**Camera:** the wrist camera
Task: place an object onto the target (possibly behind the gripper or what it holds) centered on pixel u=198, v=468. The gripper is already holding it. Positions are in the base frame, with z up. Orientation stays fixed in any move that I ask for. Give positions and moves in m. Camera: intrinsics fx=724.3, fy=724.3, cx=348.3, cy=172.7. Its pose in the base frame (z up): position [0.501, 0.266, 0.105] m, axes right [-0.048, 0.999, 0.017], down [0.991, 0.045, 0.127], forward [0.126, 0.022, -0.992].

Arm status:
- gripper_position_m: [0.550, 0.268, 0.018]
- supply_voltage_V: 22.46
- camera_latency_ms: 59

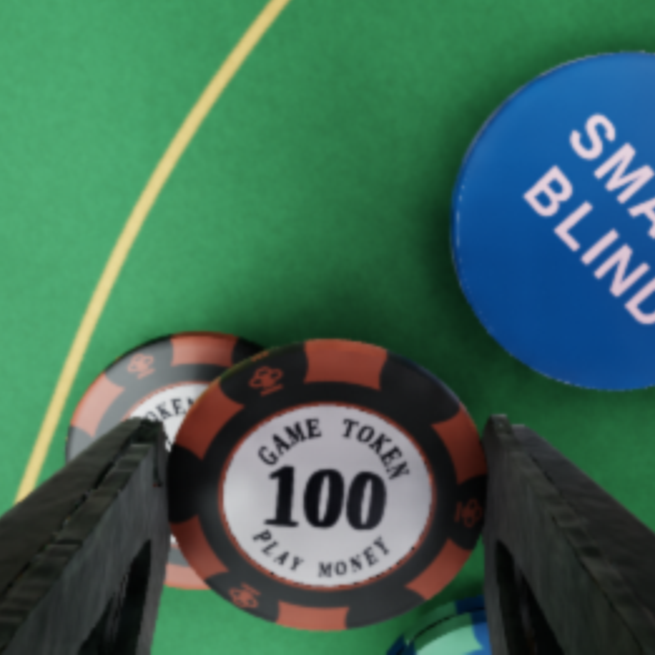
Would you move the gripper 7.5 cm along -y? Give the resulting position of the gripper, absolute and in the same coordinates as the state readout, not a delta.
[0.550, 0.193, 0.018]
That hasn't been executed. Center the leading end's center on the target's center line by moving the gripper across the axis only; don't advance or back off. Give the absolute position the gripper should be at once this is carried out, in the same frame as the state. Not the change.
[0.557, 0.249, 0.018]
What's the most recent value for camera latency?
59 ms
